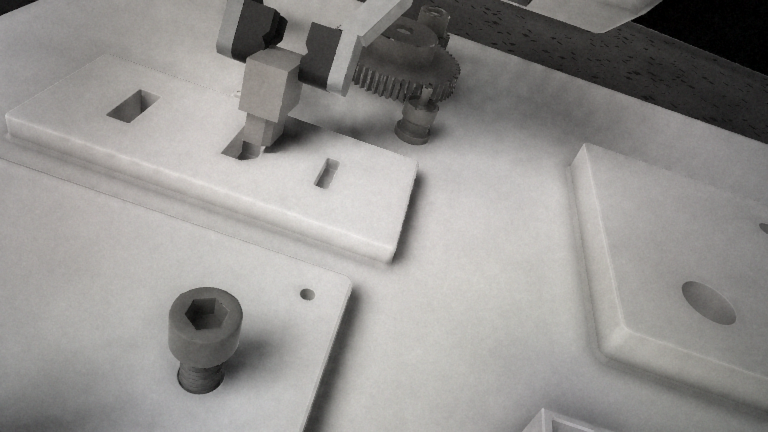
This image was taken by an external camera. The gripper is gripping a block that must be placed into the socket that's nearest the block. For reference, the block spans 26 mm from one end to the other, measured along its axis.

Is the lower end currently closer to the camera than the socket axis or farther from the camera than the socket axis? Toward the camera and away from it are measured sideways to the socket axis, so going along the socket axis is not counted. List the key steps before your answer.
Lower end at [264, 135], socket at [247, 143]
Gap along the axis ≈ 2.3 mm
Pushed straight in, it lands at [263, 141]
Its miss has a component of 4.8 px farther from the camera
Scale that way ≈ 1.76 px/mm
Offset = 4.8 / 1.76 = 2.7 mm
Final answer: Farther

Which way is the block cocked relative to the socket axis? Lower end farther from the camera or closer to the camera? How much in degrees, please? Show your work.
Lower end at [264, 135]
20 mm back along its center line: [275, 76]
If it were straight, that would be at [272, 79]
The difference has a component of 4.9 px farther from the camera
At about 1.57 px/mm, that's 4.9 / 1.57 = 3.1 mm
Its top leans asin(3.1 / 20) = 9° that way, so its lower end points closer to the camera
Final answer: Closer, 9°

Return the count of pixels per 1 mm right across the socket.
3.3

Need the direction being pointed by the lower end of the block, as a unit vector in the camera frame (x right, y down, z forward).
[-0.28, 0.83, 0.48]

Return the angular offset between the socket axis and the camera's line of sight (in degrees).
56°

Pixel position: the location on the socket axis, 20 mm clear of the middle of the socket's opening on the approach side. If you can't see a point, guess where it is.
[255, 87]
